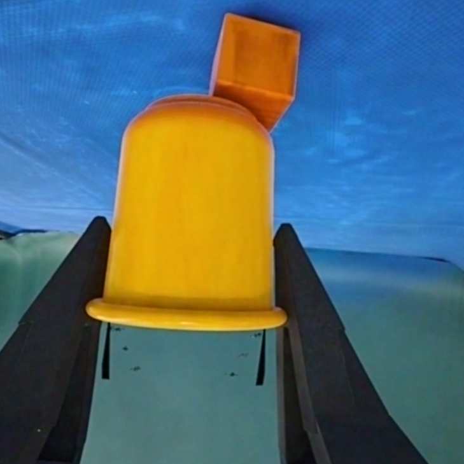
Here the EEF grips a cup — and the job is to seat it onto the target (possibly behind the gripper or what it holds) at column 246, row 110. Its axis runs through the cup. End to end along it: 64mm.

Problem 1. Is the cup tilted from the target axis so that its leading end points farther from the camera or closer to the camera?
closer
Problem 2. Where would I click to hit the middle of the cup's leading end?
(201, 123)
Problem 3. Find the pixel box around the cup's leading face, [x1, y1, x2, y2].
[143, 93, 257, 145]
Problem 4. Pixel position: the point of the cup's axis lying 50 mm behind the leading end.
(191, 272)
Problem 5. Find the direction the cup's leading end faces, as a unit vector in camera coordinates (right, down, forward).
[0.05, -0.99, 0.14]
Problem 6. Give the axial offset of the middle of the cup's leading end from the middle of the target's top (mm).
7.1 mm
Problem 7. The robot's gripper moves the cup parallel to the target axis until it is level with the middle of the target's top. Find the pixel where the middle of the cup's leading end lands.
(203, 104)
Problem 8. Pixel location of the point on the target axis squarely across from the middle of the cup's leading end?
(244, 129)
